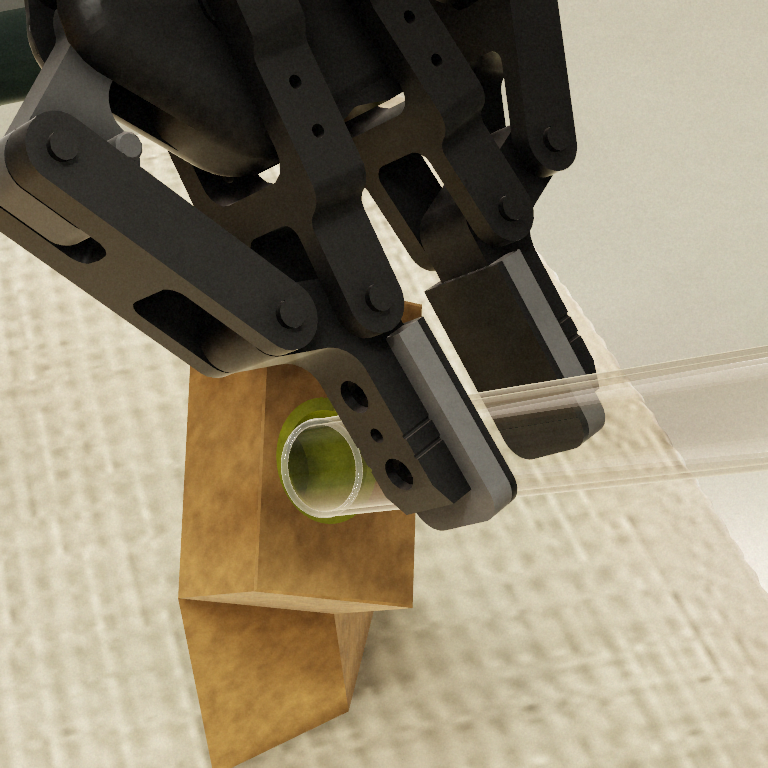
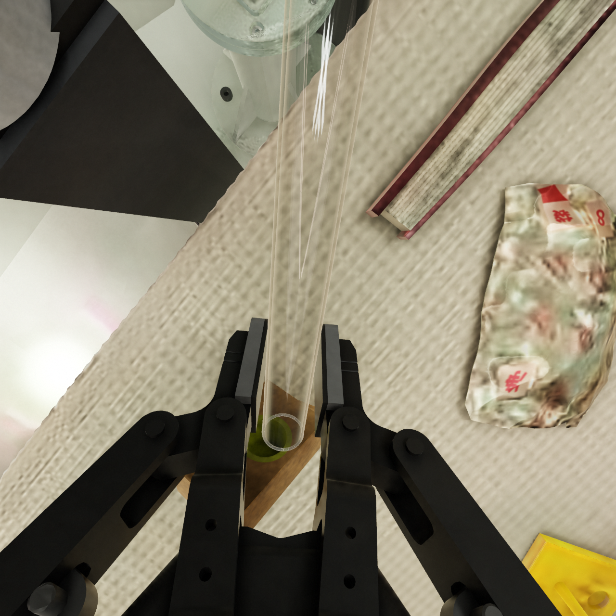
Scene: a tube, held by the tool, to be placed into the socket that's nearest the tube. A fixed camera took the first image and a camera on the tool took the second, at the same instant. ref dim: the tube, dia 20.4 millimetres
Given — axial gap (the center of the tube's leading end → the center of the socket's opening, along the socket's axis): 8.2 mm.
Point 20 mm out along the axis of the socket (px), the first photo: [387, 450]
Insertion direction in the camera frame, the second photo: [-0.09, 0.78, 0.62]
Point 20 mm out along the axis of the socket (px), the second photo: [266, 412]
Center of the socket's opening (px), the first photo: [327, 460]
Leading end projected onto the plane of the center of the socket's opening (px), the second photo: [282, 441]
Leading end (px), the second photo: [282, 432]

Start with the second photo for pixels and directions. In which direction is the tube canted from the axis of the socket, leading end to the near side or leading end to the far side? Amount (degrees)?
Near side, 0.4 degrees
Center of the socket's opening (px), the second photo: [265, 437]
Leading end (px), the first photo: [320, 468]

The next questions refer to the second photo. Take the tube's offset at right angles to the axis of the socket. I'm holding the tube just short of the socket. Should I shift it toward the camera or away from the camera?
I should shift it away from the camera.

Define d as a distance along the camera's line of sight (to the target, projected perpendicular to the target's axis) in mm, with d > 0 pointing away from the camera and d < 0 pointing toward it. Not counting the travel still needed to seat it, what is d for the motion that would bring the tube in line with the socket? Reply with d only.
2
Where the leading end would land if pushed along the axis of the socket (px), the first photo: [296, 472]
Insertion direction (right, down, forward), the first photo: [-0.63, 0.13, 0.77]
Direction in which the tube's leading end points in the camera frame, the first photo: [-0.62, 0.11, 0.78]
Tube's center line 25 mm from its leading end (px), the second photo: [286, 399]
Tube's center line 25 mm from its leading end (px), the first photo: [397, 457]
